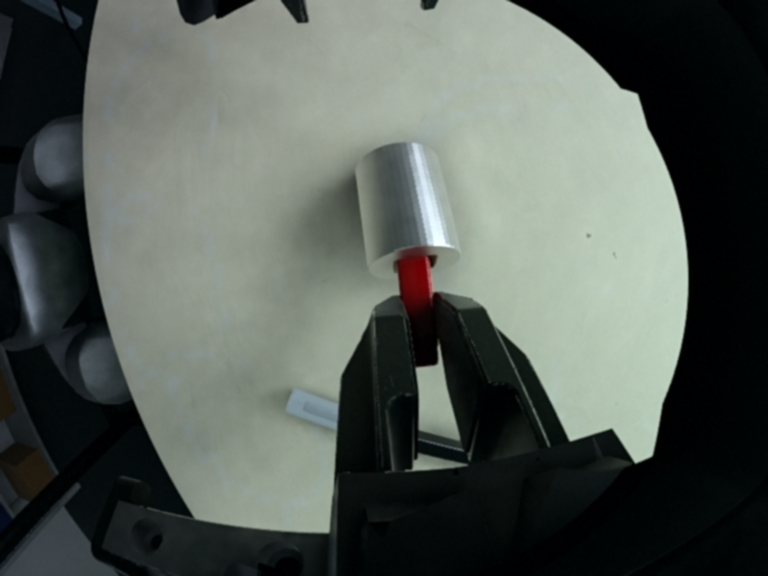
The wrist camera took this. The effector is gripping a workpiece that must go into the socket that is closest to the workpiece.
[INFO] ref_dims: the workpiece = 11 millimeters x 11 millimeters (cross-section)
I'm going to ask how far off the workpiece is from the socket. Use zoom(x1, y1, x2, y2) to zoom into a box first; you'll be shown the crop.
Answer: zoom(350, 200, 510, 360)
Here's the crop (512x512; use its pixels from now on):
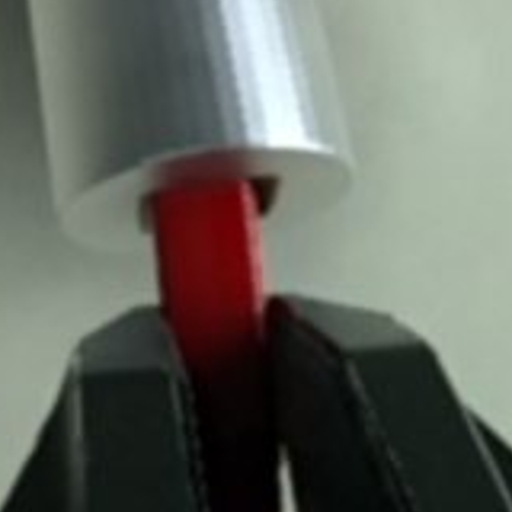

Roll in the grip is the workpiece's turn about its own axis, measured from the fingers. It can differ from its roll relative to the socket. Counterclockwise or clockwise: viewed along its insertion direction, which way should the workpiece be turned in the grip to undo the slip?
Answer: It should be turned clockwise in the grip.

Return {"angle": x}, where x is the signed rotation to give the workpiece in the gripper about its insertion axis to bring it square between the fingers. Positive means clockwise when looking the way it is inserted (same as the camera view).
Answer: {"angle": 10}

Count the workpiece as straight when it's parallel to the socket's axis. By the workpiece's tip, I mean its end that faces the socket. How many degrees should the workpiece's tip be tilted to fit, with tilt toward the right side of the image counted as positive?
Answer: -4°

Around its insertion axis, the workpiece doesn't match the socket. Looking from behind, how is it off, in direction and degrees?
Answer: Counter-clockwise by 8°

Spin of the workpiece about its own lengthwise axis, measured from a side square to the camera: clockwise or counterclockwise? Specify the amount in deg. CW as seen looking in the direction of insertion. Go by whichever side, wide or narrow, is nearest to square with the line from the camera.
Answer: 4° counterclockwise

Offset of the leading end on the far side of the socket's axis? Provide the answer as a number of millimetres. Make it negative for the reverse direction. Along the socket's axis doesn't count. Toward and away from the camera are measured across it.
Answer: -5.0

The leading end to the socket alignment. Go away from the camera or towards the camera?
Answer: Away
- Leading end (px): (203, 201)
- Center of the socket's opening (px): (208, 206)
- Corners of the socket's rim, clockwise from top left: (142, 192), (280, 173), (266, 218), (143, 235)
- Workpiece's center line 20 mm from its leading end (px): (222, 386)
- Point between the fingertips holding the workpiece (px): (213, 319)
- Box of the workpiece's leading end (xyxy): [145, 177, 257, 223]
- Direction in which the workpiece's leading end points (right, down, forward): [-0.07, -0.96, 0.27]
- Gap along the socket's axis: 1.0 mm
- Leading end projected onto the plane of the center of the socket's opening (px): (201, 191)
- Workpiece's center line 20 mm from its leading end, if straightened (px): (234, 384)
